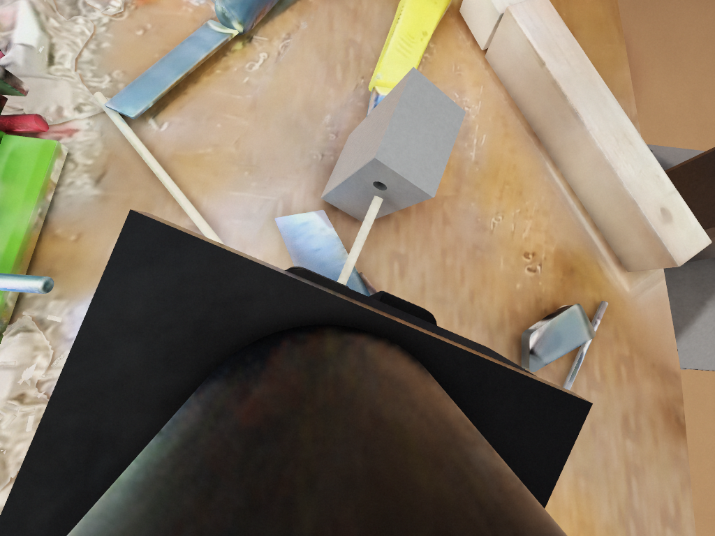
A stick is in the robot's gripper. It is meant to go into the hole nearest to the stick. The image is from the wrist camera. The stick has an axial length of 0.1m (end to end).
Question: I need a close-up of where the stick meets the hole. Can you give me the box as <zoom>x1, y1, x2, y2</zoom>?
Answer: <zoom>340, 150, 440, 250</zoom>
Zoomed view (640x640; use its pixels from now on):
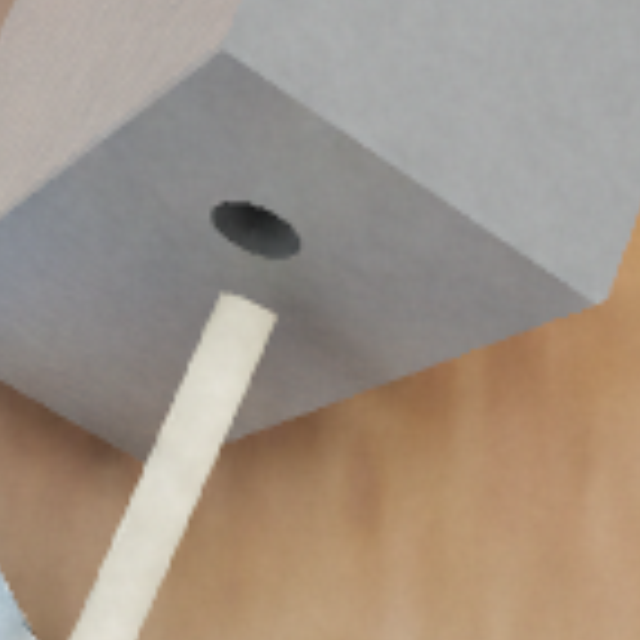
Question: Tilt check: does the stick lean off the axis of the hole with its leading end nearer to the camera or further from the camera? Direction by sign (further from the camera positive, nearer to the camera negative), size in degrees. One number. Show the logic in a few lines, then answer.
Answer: If it were straight, the stick would be seen about 65° from end-on
It's seen about 82° from end-on
Its back end leans 82 - 65 = 17° further from the camera, so its leading end points nearer to the camera
=> -17
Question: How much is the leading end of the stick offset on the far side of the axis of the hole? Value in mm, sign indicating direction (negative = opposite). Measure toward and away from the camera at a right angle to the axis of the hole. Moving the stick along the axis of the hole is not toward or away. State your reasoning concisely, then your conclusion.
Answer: Leading end at [248, 306], hole at [255, 230]
Gap along the axis ≈ 2.5 mm
Pushed straight in, it lands at [260, 278]
Its miss has a component of 42.4 px further from the camera
Scale that way ≈ 5.99 px/mm
Offset = 42.4 / 5.99 = 7.1 mm
=> 7.1
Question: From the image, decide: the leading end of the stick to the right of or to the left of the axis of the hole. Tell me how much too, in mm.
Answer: right, 1.7 mm
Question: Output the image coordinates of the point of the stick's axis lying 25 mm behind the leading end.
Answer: [121, 599]
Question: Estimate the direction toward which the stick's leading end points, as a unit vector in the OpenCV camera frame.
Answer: [0.40, -0.91, -0.09]
